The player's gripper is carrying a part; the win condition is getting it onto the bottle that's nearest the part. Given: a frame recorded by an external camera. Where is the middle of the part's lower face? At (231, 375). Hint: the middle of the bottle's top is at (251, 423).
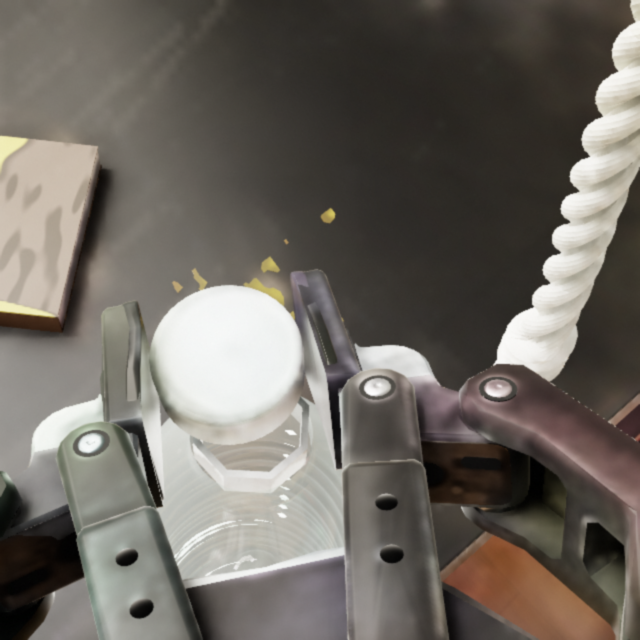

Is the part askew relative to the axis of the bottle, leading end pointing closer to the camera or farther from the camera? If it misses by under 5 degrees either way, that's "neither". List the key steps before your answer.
If it were straight, the part would be seen about 26° from end-on
It's seen about 24° from end-on
Its rear end leans 26 - 24 = 2° closer to the camera, so its leading end points farther from the camera
So: neither
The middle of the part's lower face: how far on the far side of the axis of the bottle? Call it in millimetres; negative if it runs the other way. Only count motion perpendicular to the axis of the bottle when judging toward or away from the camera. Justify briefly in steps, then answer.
Leading end at (231, 375), bottle at (251, 423)
Gap along the axis ≈ 3.1 mm
Pushed straight on, it lands at (231, 382)
Its miss has a component of 41.4 px farther from the camera
Scale that way ≈ 4.54 px/mm
Offset = 41.4 / 4.54 = 9.1 mm
So: +9.1
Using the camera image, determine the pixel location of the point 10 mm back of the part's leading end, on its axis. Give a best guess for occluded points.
(226, 354)
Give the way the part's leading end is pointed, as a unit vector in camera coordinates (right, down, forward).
[0.01, 0.44, 0.90]
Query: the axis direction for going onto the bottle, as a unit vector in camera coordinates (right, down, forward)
[-0.07, 0.49, 0.87]
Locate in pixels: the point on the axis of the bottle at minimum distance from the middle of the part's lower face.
(251, 417)
